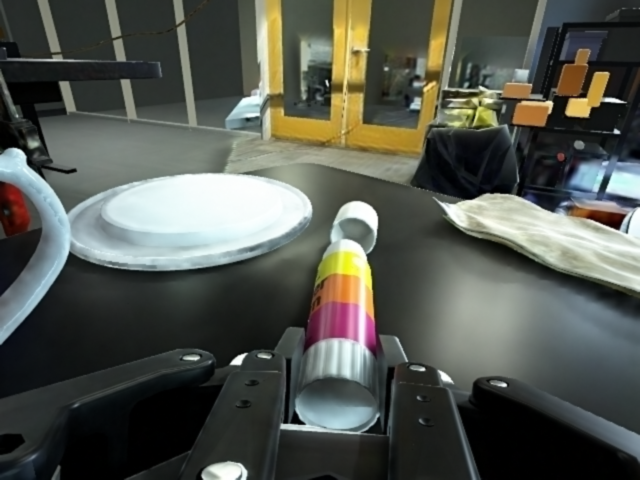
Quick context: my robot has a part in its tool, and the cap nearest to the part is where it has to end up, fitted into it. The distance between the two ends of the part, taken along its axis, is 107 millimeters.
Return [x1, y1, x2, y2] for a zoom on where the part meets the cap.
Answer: [280, 200, 460, 380]
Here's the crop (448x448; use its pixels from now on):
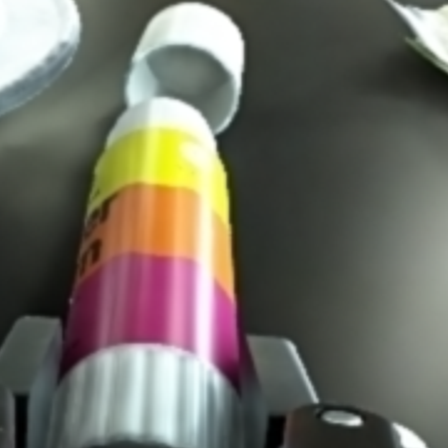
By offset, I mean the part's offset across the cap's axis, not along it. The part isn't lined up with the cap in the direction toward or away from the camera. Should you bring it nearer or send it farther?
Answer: Nearer
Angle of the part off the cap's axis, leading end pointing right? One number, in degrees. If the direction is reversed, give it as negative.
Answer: -6
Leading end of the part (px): [161, 141]
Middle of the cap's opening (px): [180, 93]
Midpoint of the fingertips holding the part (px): [148, 392]
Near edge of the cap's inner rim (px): [193, 45]
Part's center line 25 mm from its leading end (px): [158, 196]
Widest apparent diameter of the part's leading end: 100 px
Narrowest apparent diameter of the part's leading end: 87 px
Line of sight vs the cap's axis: 26°
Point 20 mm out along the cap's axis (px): [171, 128]
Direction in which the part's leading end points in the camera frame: [0.09, -0.44, 0.89]
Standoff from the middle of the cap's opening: 24.0 mm
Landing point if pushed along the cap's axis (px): [173, 98]
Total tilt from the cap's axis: 6°
